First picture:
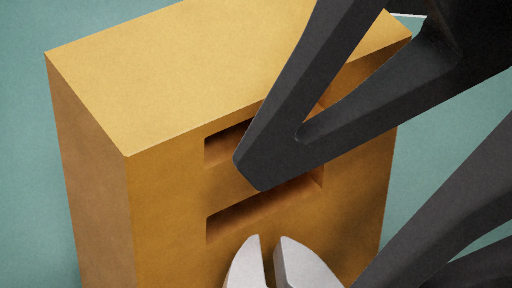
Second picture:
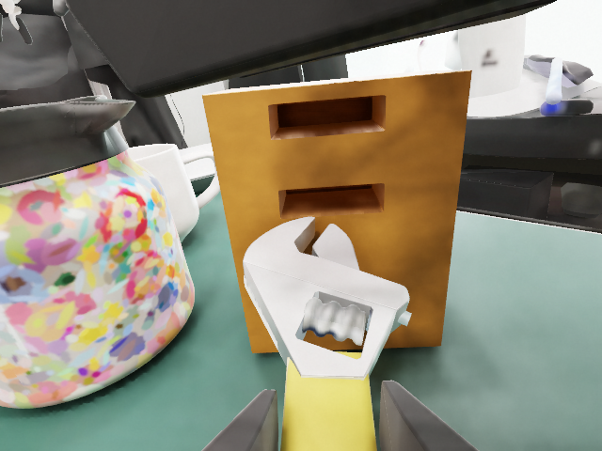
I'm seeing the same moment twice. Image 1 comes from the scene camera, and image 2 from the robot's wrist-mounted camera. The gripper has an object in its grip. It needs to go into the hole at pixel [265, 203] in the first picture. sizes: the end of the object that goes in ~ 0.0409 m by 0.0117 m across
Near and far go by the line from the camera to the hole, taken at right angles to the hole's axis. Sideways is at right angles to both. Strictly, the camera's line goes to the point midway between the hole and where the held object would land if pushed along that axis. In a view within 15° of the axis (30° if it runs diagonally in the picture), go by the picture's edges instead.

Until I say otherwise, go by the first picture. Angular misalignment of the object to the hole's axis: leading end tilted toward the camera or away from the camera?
toward

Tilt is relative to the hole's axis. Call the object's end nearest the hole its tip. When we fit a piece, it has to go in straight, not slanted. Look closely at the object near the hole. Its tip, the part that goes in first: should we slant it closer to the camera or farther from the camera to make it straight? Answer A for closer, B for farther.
B

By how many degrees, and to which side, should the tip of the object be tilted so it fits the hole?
7° to the left

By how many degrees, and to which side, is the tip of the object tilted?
7° to the right

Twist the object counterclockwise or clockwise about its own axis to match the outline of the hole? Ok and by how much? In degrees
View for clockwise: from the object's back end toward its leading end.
6° counterclockwise

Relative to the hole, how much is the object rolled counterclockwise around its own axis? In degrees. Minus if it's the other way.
-6

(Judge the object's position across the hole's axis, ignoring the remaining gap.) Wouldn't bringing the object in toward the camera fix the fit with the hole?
Yes

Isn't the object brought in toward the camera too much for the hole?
No

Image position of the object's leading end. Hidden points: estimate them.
(245, 244)

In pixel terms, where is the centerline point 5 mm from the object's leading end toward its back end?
(254, 258)

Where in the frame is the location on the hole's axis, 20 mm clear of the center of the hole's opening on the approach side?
(304, 248)

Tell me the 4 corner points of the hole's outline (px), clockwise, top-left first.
(205, 217), (324, 161), (322, 189), (205, 245)

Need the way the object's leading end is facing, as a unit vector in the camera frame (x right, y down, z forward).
[-0.51, -0.75, 0.42]

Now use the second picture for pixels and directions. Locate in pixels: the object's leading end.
(307, 226)

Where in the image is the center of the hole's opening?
(331, 201)

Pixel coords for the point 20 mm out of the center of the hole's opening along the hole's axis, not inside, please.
(333, 222)

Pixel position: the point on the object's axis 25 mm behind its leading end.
(305, 271)

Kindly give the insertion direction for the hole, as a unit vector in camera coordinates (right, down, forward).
[0.04, -0.42, 0.91]

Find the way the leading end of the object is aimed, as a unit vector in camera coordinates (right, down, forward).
[0.04, -0.61, 0.79]

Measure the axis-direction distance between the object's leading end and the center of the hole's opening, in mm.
4.7

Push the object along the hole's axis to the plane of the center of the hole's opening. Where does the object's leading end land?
(307, 221)

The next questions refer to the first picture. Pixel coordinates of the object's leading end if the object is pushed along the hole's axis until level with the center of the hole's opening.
(237, 234)

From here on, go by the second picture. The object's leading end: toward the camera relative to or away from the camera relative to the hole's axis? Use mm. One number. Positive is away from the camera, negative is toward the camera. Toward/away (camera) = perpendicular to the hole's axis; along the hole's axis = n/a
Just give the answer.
8.1

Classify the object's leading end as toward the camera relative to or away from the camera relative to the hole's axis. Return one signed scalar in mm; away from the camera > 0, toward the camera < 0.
8.1
